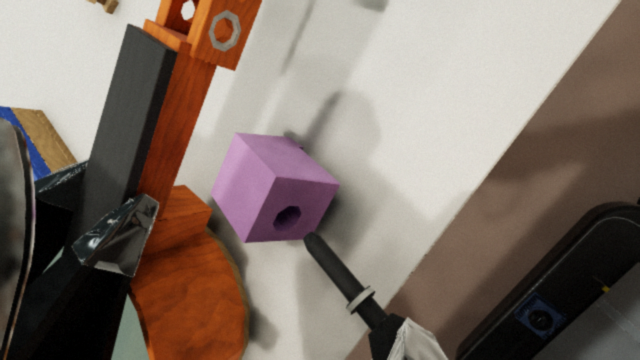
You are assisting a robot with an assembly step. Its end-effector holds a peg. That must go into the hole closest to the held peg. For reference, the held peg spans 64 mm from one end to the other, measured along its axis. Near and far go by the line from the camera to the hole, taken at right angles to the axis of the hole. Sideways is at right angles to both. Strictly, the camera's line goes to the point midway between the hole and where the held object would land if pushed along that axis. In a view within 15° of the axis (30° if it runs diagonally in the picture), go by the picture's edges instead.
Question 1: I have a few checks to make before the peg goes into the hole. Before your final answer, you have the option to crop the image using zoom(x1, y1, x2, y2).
zoom(240, 190, 370, 320)
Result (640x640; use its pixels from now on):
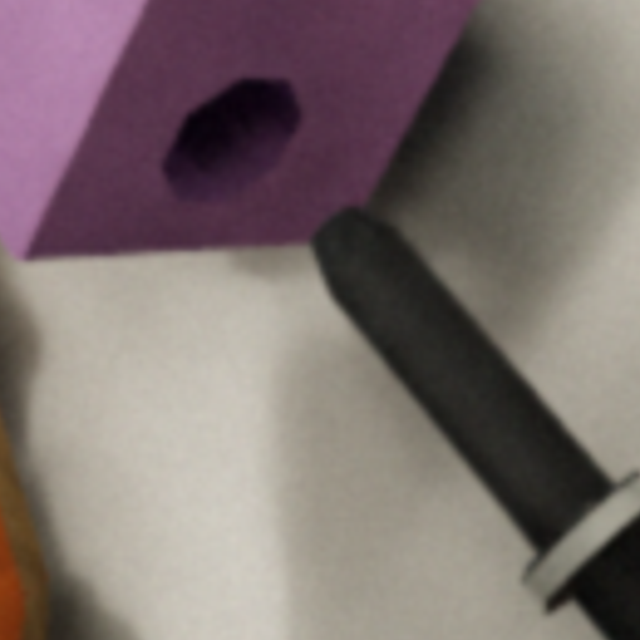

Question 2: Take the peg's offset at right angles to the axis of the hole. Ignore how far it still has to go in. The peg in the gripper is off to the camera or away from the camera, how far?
Away from the camera, 1.7 mm.

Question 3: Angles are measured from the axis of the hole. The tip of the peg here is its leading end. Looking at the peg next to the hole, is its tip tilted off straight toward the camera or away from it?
Its tip is tilted off toward the camera.

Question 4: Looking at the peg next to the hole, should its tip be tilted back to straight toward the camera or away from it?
Its tip should be tilted back away from the camera.
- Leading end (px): (333, 225)
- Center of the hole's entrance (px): (233, 141)
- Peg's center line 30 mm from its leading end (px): (589, 536)
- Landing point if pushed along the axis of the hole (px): (257, 137)
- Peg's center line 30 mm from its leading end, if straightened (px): (582, 512)
